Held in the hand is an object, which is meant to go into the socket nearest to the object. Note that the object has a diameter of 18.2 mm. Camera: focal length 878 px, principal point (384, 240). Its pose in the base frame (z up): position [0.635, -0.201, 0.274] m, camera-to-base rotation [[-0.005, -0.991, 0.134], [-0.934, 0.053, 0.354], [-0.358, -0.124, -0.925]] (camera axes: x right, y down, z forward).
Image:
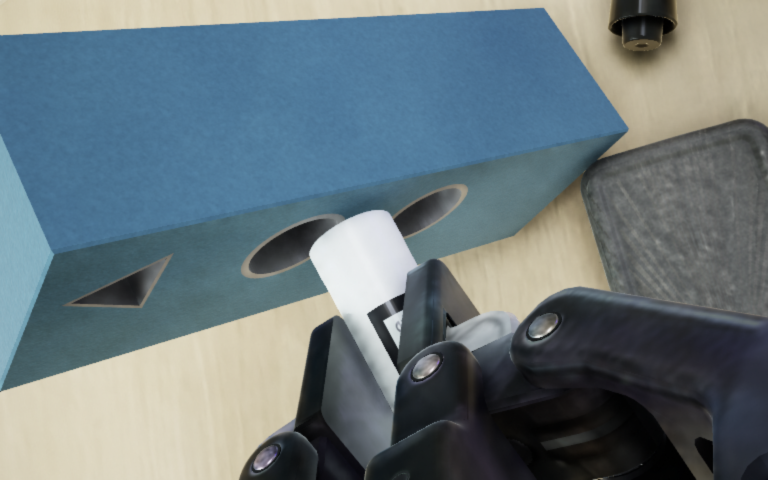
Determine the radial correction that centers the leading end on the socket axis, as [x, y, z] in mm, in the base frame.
[-4.8, 8.1, 5.8]
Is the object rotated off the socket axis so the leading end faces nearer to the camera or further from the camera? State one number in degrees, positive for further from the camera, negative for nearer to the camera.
0.0
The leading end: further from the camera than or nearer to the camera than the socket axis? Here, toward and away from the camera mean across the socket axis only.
Further
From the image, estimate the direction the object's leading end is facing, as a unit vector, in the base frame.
[0.87, 0.49, -0.01]
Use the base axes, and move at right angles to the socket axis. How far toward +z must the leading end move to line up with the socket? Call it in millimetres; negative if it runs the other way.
5.8
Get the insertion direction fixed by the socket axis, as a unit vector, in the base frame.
[0.86, 0.50, 0.00]
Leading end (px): (349, 234)
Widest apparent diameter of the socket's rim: 100 px
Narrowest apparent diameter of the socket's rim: 33 px
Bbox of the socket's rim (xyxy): [248, 218, 338, 273]
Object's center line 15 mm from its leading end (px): (383, 298)
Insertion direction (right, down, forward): [-0.48, -0.83, 0.29]
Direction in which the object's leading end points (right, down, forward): [-0.46, -0.84, 0.30]
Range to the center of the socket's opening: 17.4 cm
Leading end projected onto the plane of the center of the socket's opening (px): (343, 224)
